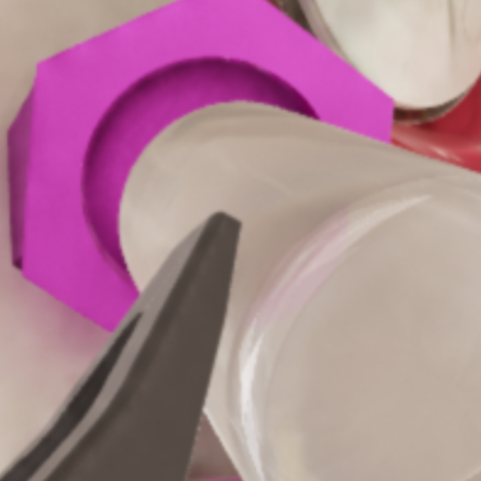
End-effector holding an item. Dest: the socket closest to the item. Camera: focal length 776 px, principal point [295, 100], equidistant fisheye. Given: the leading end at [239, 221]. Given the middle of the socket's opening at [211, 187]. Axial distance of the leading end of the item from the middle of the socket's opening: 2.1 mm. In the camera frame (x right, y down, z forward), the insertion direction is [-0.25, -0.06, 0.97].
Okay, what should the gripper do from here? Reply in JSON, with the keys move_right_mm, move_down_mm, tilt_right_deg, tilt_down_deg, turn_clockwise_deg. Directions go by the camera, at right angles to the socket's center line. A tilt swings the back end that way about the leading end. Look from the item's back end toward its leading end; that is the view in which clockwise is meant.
{"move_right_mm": -6.8, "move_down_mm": -8.8, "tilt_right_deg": 0, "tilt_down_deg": 0, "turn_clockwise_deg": 0}

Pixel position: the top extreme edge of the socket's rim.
[210, 56]

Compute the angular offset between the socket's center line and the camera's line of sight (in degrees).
13°

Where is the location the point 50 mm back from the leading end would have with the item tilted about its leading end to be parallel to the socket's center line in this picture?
[284, 274]

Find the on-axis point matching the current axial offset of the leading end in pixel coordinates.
[213, 189]

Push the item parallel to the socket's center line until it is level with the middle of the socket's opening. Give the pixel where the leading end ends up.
[238, 219]

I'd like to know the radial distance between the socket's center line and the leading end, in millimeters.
11.1 mm
